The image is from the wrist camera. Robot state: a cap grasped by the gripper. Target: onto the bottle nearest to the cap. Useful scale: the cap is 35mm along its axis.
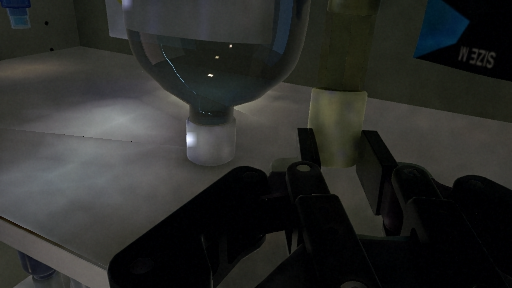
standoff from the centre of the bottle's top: 2.7 mm
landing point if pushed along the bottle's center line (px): [340, 83]
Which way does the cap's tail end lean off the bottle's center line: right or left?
right
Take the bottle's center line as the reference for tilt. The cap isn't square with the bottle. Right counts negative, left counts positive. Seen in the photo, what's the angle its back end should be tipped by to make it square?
2°
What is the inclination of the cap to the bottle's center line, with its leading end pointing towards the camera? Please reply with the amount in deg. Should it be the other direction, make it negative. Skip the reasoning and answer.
-11
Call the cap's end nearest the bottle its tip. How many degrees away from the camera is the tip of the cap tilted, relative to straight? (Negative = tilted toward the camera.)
11°
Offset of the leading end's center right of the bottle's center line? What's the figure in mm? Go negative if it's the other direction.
0.0
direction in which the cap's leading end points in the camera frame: [0.05, -0.97, -0.24]
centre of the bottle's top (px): [340, 83]
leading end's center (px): [339, 89]
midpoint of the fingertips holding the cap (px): [333, 148]
